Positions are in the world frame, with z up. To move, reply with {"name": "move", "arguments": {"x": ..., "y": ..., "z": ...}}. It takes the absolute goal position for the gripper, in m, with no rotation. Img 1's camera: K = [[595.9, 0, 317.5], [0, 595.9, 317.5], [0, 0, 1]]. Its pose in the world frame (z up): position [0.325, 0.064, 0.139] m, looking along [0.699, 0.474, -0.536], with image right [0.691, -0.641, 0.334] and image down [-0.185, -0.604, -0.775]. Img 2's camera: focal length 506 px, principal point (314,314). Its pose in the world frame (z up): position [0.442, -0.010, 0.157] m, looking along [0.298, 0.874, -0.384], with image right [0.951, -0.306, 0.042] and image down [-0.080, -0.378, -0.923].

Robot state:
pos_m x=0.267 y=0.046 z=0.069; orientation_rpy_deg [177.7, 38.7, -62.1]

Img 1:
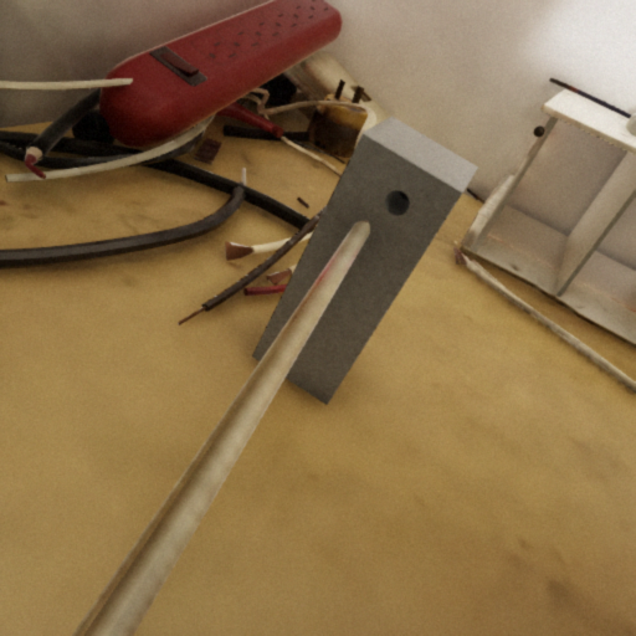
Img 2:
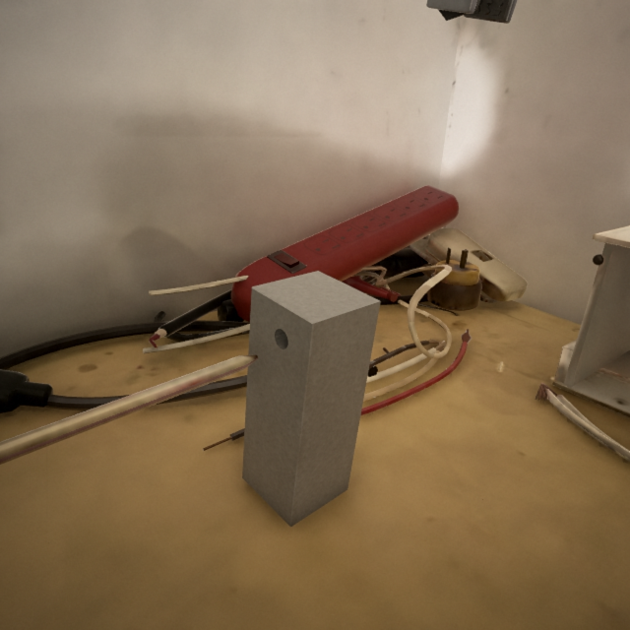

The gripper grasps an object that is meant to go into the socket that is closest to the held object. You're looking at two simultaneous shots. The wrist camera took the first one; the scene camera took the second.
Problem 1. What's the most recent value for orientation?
[177.7, 38.7, -62.1]
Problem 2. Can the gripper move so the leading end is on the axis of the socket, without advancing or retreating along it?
{"name": "move", "arguments": {"x": 0.269, "y": 0.041, "z": 0.077}}
